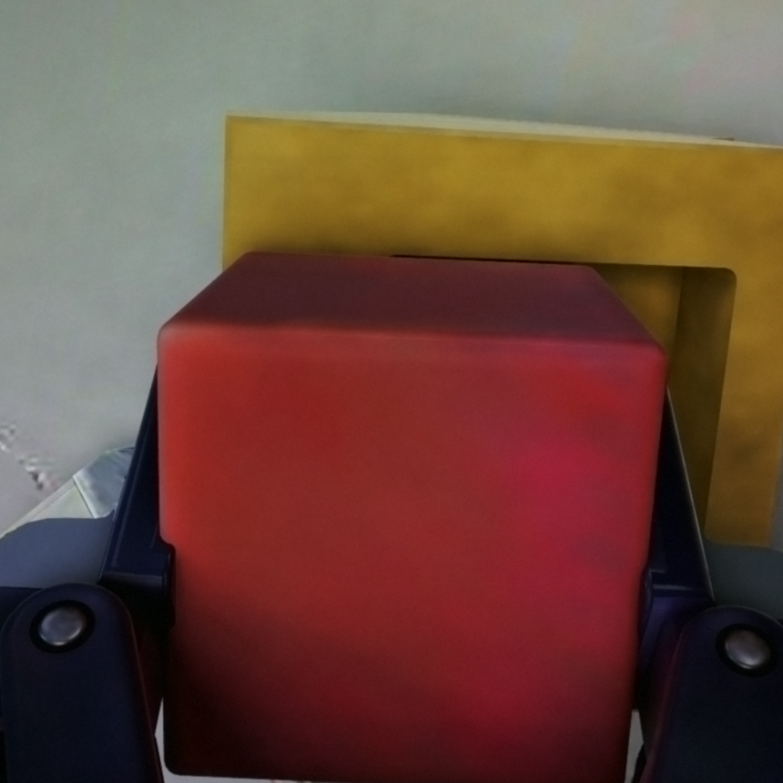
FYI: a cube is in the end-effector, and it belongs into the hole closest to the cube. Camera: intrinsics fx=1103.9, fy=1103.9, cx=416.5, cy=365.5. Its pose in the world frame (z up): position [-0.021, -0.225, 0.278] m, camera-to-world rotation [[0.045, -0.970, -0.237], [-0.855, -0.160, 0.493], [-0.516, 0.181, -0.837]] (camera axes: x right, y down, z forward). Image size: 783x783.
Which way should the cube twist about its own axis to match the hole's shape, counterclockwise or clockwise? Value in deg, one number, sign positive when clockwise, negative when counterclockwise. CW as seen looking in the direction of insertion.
1

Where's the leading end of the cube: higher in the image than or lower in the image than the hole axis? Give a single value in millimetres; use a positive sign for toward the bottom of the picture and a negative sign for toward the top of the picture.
-5.2

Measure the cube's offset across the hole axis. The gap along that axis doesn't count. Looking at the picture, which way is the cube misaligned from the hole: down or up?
Up

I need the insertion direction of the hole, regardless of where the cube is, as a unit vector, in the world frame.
[0.00, 0.65, -0.76]

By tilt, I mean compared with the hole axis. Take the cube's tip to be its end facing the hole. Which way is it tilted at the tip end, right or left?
right

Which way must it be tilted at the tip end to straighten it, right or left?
left

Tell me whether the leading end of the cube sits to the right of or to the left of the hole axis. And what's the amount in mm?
Left, 22.6 mm

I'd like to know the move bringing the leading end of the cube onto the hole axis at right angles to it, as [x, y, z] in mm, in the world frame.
[-4.2, -17.4, -14.7]

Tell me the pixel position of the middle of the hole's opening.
(548, 439)

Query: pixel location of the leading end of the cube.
(411, 427)

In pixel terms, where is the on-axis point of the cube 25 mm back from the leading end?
(407, 488)

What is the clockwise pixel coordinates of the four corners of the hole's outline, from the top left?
(381, 254), (738, 268), (694, 601), (361, 606)

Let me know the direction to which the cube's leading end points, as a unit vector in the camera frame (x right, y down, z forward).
[0.01, -0.25, 0.97]

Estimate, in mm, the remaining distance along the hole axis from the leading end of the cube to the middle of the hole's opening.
7.0 mm

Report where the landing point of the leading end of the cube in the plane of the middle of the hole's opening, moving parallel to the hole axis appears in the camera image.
(404, 413)

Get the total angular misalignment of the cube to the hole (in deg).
10 degrees
